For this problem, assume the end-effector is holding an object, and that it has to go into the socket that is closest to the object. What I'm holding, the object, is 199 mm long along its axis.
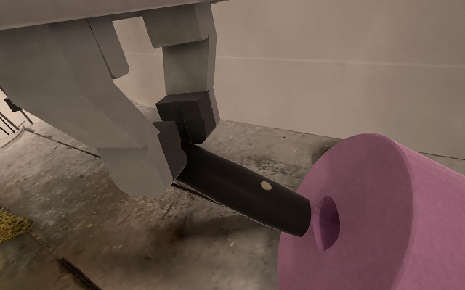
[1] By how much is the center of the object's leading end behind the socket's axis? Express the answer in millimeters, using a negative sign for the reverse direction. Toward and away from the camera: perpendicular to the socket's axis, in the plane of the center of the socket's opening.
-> 0.9

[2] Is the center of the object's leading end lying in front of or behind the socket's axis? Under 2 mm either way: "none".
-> none

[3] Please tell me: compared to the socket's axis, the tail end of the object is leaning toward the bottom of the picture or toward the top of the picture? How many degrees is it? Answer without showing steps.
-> Up, 2 degrees

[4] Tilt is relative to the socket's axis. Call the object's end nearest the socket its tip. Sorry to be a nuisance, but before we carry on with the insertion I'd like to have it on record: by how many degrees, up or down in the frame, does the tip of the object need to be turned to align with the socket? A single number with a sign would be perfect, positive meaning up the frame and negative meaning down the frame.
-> +2°

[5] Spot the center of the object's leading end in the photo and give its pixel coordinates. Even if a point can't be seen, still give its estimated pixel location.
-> x=308, y=220

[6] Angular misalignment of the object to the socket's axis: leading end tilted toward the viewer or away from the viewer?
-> Toward

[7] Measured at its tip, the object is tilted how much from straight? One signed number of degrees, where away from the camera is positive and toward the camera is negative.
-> -8°

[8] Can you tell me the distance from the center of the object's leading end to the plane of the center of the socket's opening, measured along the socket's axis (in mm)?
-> 5.4 mm

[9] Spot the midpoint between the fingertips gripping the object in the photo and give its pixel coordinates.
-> x=180, y=158

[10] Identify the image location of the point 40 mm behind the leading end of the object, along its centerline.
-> x=208, y=171

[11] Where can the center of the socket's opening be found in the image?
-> x=325, y=221
